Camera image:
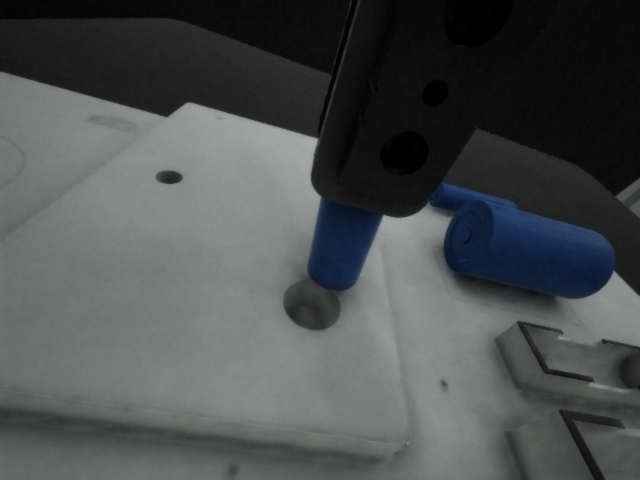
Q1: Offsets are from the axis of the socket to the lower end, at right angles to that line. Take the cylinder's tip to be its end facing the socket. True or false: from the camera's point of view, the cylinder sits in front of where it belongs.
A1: False
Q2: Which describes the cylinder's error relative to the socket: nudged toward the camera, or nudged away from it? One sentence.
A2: It's nudged away from the camera.
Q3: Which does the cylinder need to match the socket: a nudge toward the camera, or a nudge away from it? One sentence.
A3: It needs a nudge toward the camera.
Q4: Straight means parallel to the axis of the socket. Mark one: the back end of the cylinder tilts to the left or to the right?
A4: left
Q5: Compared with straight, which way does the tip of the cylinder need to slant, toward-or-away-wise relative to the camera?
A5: Toward the camera
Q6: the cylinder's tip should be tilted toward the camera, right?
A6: yes
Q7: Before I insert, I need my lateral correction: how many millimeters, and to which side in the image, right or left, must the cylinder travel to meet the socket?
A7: 1.7 mm, left
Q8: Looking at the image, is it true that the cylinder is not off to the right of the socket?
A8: No
